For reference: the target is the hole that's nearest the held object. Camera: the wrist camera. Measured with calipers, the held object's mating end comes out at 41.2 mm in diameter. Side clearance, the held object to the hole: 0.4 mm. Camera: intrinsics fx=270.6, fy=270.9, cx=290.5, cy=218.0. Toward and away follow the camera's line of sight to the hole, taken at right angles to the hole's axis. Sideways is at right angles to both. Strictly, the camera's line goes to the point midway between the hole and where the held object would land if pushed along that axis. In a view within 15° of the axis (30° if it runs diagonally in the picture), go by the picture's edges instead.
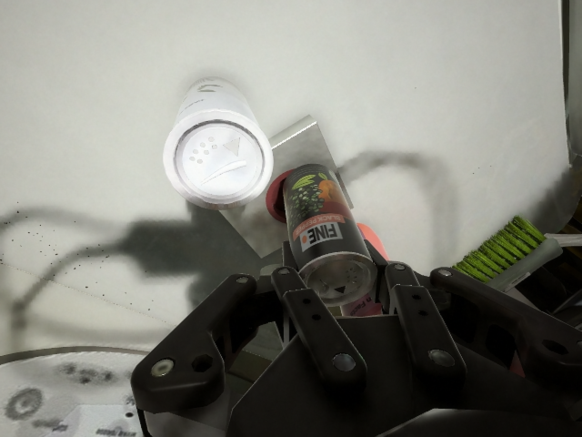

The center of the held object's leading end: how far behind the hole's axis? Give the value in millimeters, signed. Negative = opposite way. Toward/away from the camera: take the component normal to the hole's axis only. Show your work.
Leading end at (310, 188), hole at (298, 197)
Gap along the axis ≈ 4.6 mm
Pushed straight in, it lands at (308, 185)
Its miss has a component of 6.3 px toward the viewer
Scale that way ≈ 1.08 px/mm
Offset = 6.3 / 1.08 = 5.8 mm
So: -5.8

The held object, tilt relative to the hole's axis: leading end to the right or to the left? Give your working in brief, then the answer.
Leading end at (310, 188)
50 mm back along its center line: (322, 233)
If it were straight, that would be at (333, 228)
The difference has a component of 11.9 px to the left
At about 1.66 px/mm, that's 11.9 / 1.66 = 7.2 mm
Its tail end leans asin(7.2 / 50) = 8° that way, so its leading end points to the right
So: Right
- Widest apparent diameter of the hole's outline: 54 px
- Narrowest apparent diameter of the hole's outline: 44 px
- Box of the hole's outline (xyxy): [271, 173, 323, 219]
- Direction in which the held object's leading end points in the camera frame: [-0.09, -0.63, 0.77]
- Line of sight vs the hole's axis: 35°
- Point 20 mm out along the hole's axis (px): (304, 212)
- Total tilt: 8°
